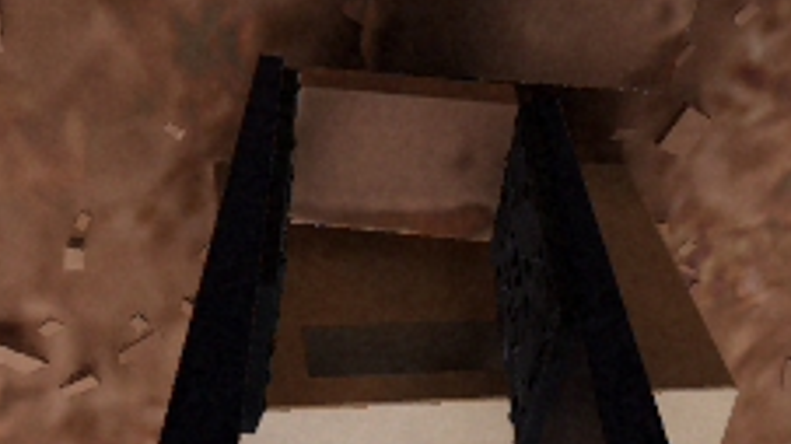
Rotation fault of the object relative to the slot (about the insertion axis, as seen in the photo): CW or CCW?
CW
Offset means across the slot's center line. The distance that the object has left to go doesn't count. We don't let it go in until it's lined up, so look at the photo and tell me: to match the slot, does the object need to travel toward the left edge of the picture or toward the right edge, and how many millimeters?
Toward the right edge, 7.9 mm
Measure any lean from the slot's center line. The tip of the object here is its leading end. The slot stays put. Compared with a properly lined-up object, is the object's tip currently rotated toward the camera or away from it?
The tip is rotated 9° toward the camera.
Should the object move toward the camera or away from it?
toward
